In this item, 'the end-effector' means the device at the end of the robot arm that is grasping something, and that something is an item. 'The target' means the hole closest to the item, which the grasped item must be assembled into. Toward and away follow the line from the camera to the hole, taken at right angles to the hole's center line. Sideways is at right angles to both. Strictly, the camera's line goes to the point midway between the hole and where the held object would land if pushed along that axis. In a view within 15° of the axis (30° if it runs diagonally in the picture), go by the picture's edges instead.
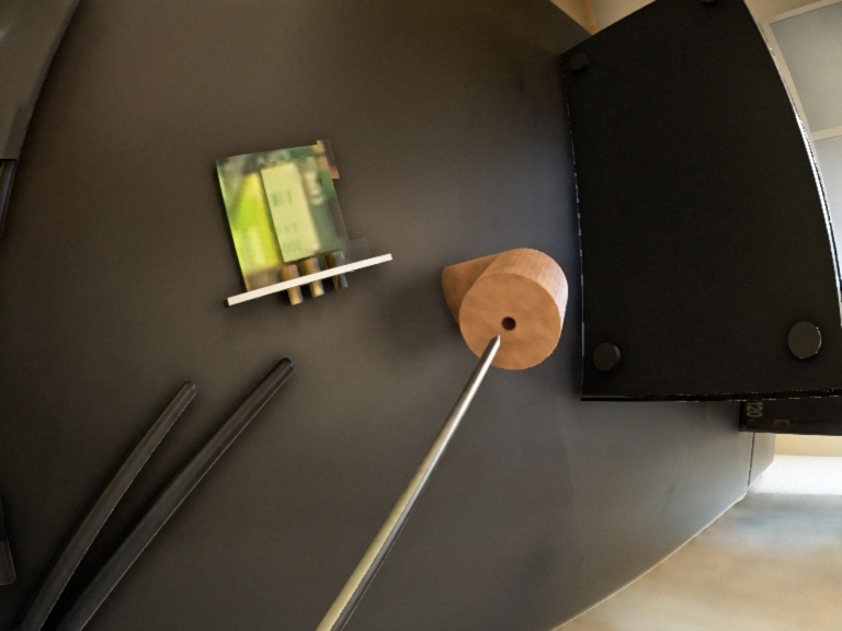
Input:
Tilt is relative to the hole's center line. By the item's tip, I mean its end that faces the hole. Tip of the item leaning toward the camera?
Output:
Yes
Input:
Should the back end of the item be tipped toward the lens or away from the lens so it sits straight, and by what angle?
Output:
Toward the lens, 3.2°
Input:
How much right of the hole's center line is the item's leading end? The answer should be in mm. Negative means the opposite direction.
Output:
-2
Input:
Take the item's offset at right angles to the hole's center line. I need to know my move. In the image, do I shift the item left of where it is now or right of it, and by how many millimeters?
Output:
Right of it, 2 mm
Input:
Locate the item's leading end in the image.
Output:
(498, 335)
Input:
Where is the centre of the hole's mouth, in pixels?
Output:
(508, 323)
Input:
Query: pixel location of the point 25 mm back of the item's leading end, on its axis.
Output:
(480, 368)
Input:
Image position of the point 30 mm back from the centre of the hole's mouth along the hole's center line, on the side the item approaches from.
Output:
(492, 356)
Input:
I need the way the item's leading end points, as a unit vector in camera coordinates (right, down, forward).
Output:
[0.38, -0.41, 0.83]
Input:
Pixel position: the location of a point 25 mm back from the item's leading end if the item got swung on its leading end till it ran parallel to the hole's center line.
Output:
(482, 365)
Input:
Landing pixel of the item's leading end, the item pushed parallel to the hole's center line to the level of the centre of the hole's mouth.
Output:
(504, 322)
